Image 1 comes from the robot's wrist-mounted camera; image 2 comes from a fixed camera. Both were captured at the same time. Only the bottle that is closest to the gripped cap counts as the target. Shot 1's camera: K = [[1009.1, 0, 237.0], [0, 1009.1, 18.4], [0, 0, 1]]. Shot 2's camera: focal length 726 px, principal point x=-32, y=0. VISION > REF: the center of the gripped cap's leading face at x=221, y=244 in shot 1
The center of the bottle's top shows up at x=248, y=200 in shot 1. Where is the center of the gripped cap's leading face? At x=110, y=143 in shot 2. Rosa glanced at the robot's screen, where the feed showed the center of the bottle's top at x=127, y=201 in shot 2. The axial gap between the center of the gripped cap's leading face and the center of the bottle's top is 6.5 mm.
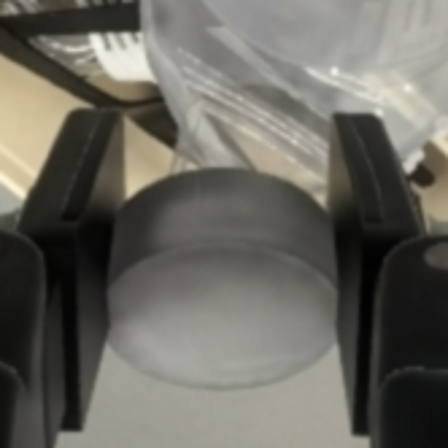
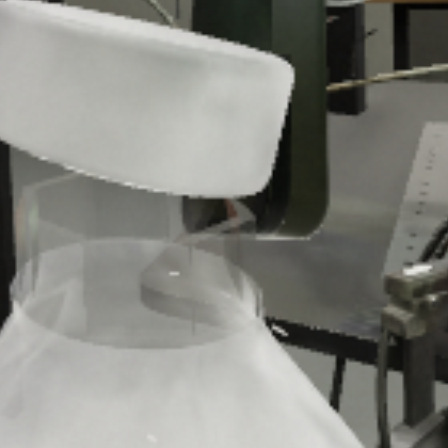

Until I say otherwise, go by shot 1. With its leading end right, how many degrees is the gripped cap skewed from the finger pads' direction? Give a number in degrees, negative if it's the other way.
-1
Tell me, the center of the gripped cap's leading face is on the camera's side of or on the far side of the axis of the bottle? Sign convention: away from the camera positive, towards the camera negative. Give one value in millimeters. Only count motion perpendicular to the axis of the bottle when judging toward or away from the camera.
+2.1
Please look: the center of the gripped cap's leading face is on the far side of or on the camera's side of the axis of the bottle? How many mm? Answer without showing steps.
2.1 mm to the far side
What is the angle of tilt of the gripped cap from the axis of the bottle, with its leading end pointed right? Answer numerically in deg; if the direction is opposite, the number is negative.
-15
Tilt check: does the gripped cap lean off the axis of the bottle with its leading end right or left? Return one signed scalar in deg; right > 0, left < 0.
-15
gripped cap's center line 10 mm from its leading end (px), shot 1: x=221, y=310
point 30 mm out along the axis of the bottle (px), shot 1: x=182, y=400
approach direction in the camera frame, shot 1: [0.24, -0.58, 0.78]
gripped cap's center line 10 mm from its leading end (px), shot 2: x=132, y=46
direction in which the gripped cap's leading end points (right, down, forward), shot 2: [-0.20, 0.98, 0.07]
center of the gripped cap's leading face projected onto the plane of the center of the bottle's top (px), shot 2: x=113, y=207
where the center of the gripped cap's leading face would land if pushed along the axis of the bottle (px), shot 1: x=234, y=206
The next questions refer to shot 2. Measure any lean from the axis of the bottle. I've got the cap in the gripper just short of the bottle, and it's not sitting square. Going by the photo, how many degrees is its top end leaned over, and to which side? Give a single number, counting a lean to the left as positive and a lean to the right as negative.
-15°
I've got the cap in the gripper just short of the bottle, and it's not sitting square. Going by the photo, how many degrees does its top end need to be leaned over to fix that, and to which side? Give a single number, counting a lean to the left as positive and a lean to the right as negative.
15°
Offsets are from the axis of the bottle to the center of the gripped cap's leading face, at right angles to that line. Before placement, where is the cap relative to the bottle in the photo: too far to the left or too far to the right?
It's too far to the left.
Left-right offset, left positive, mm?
1.5 mm
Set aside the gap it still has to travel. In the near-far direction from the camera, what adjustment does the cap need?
Move it farther from the camera.
